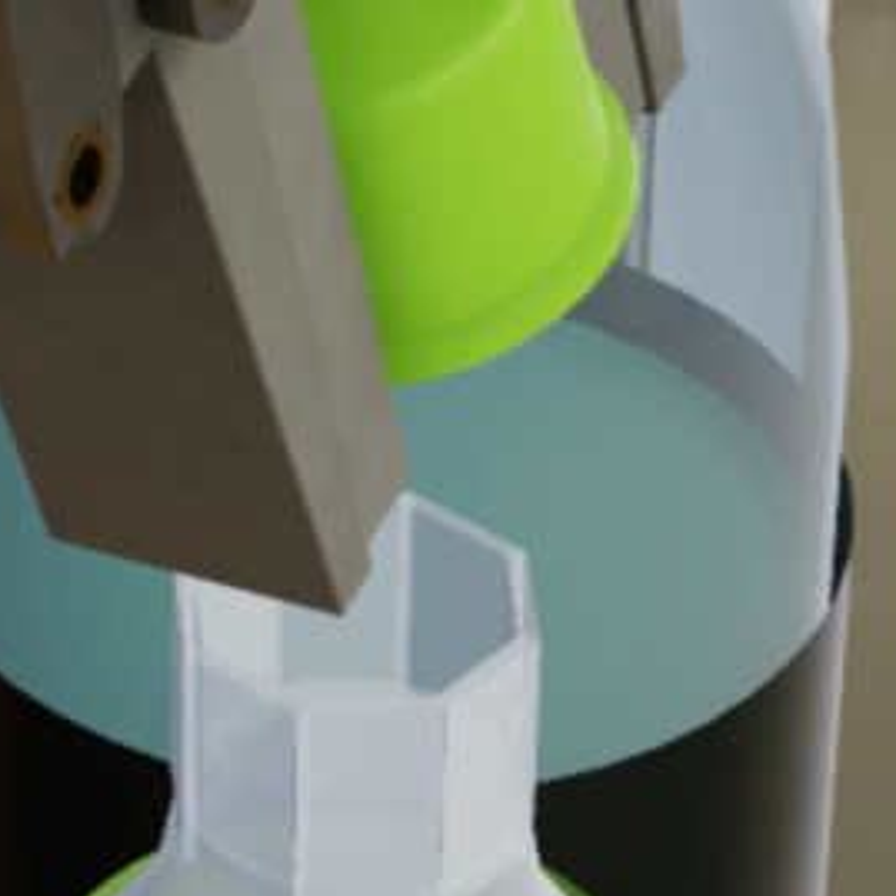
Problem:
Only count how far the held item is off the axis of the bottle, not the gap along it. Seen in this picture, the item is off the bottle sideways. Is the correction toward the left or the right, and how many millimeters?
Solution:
Toward the left, 2 mm
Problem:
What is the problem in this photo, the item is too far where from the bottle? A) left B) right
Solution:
B
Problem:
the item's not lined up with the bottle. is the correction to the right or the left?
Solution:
to the left
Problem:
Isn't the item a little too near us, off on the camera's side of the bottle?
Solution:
Yes
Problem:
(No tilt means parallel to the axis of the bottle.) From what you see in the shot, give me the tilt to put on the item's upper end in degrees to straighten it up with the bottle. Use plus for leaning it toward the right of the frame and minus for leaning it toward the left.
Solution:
14°
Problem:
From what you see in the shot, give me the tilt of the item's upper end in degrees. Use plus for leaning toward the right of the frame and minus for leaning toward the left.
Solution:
-14°
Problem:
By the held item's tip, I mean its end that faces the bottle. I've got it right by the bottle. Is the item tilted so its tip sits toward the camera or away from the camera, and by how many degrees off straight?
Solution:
Tip away from the camera, 9°
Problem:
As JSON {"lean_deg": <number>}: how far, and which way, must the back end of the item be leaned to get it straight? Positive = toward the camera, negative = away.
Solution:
{"lean_deg": -9}
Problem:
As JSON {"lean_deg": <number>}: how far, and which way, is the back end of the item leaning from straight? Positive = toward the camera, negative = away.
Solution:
{"lean_deg": 9}
